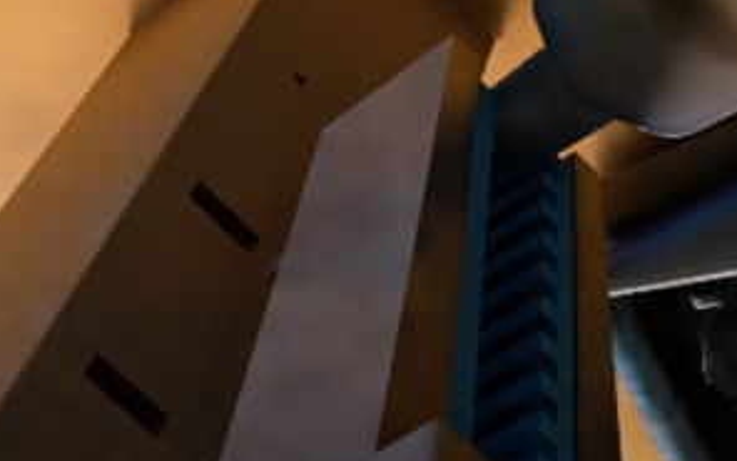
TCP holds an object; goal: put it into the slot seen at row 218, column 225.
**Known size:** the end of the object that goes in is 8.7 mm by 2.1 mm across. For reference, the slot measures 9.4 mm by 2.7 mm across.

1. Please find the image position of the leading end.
(284, 287)

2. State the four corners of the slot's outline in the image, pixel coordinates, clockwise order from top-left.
(198, 179), (260, 239), (251, 256), (188, 196)

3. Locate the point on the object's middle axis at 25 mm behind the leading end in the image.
(461, 167)

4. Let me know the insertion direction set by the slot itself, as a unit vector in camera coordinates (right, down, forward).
[-0.68, 0.48, 0.55]

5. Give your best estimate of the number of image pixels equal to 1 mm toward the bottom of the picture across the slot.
9.6

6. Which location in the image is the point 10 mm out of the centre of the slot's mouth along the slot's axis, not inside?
(287, 179)

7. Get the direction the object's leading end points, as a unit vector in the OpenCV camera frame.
[-0.69, 0.55, 0.47]

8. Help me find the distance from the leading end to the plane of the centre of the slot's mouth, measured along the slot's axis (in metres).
0.0040 m

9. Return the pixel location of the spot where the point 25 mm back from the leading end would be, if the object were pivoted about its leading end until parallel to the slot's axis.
(460, 187)

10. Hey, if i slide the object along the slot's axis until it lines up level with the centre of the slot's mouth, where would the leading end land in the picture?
(259, 301)

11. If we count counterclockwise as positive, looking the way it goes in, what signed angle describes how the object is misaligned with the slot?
5°

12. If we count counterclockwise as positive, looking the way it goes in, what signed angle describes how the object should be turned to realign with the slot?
-5°

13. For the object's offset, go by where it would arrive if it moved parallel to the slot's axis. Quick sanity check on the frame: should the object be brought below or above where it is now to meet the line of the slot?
Above

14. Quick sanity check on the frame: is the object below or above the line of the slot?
Below

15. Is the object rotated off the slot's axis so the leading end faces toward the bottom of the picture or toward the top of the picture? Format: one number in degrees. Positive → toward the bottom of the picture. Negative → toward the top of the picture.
3

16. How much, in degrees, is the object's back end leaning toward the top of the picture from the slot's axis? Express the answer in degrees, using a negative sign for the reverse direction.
3

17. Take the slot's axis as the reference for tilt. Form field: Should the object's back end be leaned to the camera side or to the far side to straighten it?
The back end should be leaned 5° to the camera side.

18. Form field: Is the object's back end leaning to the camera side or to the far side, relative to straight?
The back end leans 5° to the far side.

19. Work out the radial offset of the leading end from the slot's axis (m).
0.0093 m
